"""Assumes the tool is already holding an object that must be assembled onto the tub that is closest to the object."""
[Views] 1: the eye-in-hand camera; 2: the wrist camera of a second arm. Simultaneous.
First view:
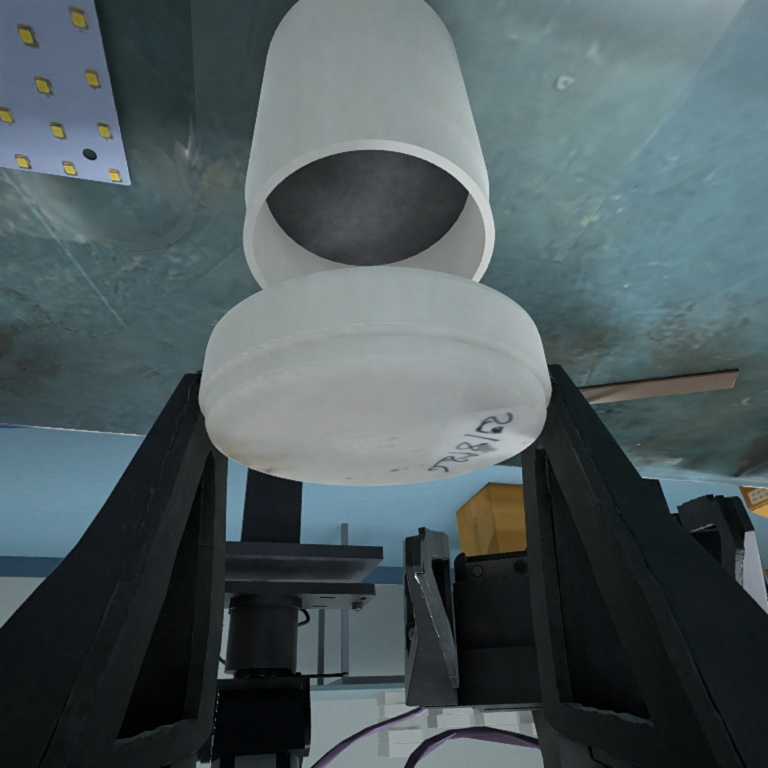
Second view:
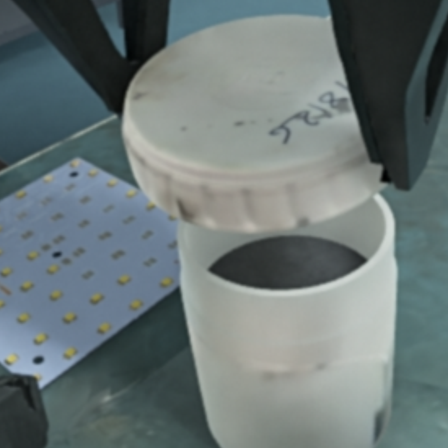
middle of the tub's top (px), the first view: [370, 254]
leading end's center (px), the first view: [375, 366]
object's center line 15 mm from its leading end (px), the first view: [377, 439]
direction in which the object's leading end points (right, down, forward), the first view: [-0.03, -0.89, 0.45]
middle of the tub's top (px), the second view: [285, 224]
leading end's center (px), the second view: [270, 139]
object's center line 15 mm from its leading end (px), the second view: [263, 81]
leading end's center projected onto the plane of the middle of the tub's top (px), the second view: [276, 234]
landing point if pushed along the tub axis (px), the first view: [371, 270]

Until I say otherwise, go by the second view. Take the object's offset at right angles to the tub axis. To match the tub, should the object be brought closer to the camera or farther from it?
Farther

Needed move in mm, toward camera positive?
-4 mm

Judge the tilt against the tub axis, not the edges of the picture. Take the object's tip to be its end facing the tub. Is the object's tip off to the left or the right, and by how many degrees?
The right, 4°

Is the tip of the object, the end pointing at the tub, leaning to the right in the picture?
Yes

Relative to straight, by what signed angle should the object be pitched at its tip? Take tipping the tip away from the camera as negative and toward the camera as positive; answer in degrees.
+6°

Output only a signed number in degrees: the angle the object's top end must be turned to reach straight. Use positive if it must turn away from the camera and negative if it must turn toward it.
6
